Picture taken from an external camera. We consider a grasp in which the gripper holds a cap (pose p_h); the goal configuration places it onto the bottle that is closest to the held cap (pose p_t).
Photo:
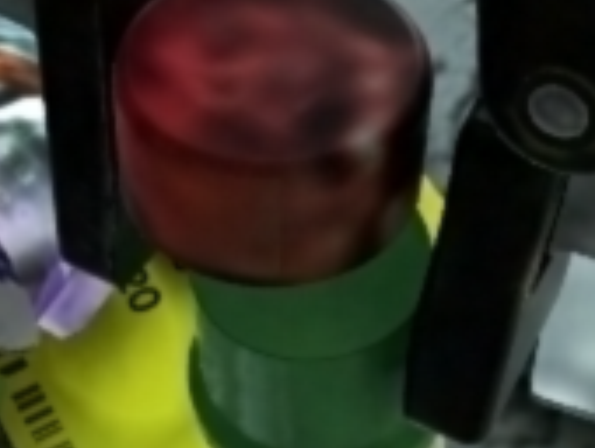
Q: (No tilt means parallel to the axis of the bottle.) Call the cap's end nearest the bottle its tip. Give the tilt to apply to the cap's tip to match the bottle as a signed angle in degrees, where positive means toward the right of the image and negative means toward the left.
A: +3°
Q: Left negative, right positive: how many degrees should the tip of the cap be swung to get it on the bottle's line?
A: 3°
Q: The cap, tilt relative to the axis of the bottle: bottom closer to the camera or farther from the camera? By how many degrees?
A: closer, 7°
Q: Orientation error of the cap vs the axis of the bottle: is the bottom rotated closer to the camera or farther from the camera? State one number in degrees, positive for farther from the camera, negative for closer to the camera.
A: -7
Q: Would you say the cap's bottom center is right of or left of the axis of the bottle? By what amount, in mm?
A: left, 2.8 mm
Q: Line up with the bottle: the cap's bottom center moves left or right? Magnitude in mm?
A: right, 2.8 mm
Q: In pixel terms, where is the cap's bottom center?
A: (270, 173)
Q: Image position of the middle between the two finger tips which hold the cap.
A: (310, 285)
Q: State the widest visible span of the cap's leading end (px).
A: 301 px
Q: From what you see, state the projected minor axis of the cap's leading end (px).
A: 218 px
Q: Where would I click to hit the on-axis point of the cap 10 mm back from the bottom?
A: (271, 83)
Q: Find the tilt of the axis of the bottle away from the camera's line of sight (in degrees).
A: 34°
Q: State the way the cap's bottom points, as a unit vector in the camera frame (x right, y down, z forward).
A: [0.01, 0.65, 0.76]
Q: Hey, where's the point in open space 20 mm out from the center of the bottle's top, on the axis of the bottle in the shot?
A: (301, 109)
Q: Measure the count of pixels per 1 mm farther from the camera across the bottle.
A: 9.6
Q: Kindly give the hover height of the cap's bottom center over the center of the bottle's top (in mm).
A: 11.4 mm
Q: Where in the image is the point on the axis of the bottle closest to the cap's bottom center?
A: (305, 175)
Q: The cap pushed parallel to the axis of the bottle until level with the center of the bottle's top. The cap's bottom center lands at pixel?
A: (277, 252)
